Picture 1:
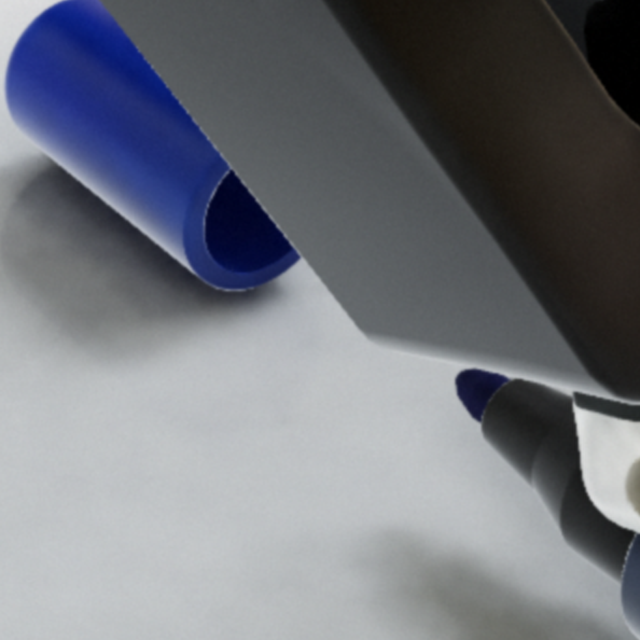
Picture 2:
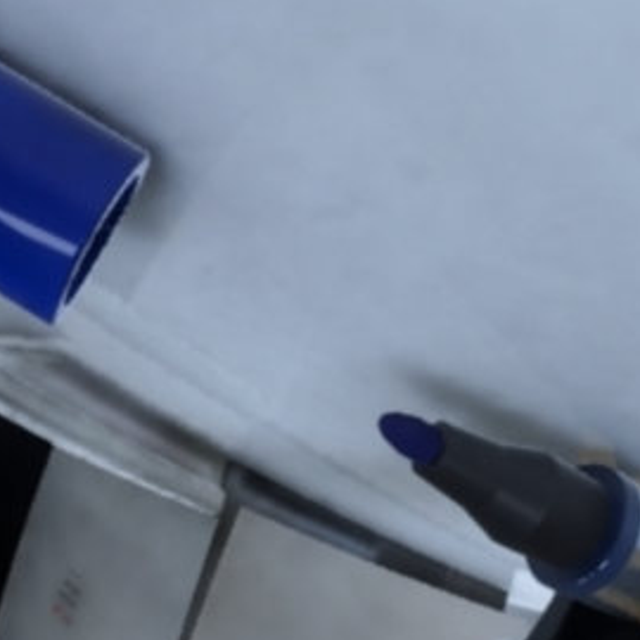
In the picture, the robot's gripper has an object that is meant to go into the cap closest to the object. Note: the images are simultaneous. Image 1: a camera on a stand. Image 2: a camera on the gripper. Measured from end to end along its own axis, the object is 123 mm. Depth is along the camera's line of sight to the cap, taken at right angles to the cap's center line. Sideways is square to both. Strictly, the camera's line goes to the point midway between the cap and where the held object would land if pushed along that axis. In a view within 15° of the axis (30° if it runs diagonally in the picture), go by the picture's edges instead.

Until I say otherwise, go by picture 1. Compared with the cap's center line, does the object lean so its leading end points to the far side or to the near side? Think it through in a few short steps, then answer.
If it were straight, the object would be seen about 51° from end-on
It's seen about 50° from end-on
Its tail end leans 51 - 50 = 1° to the near side, so its leading end points to the far side
Final answer: far side

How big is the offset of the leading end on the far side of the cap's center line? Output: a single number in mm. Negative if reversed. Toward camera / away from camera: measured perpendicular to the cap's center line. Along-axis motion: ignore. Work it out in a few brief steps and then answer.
Picture 1: leading end at [460, 376], cap at [262, 208]
Picture 2: leading end at [379, 418], cap at [100, 239]
Let g be the gap along the axis, d the offset away from picture 1's camera, and s the offset downward in picture 1
s ≈ 1.6 mm
In picture 1 it looks 22.4 mm out along the axis: 0.72 g + 0.69 d = 22.4
In picture 2 it looks 34.1 mm out along the axis: 1.0 g - 0.05 d + 0.09 s = 34.1
Solving: g = 33.8 mm, d = -2.8 mm
Final answer: -2.8

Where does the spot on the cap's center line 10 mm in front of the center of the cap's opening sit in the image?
[325, 255]

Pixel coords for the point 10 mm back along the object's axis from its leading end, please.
[534, 428]

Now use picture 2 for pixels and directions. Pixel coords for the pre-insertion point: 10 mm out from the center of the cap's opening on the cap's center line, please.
[191, 293]

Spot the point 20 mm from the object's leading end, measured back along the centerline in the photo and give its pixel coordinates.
[512, 492]

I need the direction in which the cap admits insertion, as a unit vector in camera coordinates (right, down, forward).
[-0.75, -0.47, -0.47]

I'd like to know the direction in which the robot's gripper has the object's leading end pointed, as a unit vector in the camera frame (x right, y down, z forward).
[-0.74, -0.50, -0.46]

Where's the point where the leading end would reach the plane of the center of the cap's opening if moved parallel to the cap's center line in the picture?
[93, 259]

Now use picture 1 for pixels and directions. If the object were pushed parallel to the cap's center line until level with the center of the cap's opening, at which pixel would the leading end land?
[234, 208]

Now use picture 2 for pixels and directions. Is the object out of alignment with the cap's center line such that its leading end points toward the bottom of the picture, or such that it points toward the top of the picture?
up
